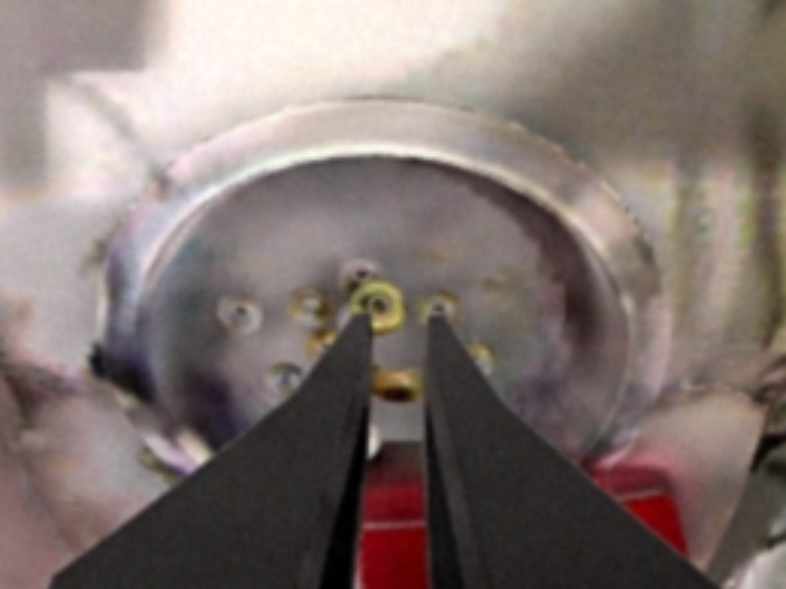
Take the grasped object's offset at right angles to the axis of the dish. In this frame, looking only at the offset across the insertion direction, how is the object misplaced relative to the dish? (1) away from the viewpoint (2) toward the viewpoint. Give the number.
2
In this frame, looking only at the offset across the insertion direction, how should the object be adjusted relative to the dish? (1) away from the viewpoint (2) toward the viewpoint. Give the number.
1
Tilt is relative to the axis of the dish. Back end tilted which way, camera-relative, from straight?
Away from the camera.
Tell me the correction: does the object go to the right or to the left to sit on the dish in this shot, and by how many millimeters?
To the left, 3.5 millimeters
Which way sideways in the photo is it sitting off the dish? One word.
right
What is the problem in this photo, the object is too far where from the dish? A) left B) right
B
